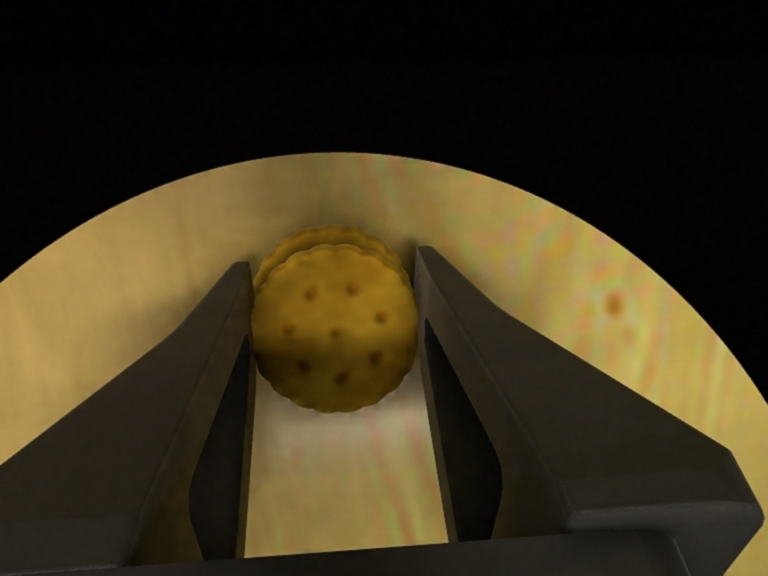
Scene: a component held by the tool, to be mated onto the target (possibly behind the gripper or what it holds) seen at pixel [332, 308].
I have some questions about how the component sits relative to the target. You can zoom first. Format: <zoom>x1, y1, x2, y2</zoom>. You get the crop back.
<zoom>160, 170, 480, 490</zoom>
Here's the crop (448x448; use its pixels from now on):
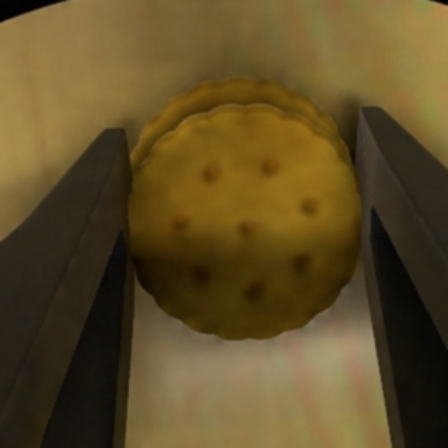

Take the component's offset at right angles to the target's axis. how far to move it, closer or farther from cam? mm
closer, 2.6 mm

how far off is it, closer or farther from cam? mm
farther, 2.6 mm

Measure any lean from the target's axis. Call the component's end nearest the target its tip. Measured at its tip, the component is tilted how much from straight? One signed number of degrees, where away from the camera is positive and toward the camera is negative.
+4°
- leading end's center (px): (246, 218)
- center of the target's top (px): (242, 194)
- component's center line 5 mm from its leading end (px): (247, 227)
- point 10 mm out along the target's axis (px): (244, 215)
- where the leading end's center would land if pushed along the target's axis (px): (245, 210)
